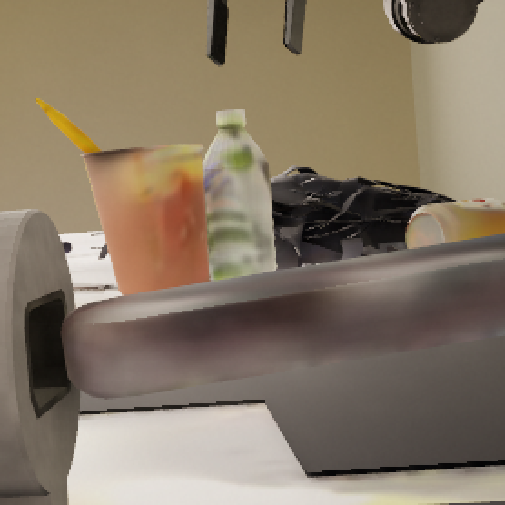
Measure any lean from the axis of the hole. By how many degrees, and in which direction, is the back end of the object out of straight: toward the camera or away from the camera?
11.1°, away from the camera
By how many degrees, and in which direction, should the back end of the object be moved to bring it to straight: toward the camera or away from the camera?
11.1°, toward the camera
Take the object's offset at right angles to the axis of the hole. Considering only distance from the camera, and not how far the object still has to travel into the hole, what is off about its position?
It is too far from the camera
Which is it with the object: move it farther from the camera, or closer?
Move it closer to the camera, 4 mm.
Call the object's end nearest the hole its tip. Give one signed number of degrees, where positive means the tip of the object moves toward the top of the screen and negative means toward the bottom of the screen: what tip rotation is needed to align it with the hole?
6.1
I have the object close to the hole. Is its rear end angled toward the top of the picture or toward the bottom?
Top
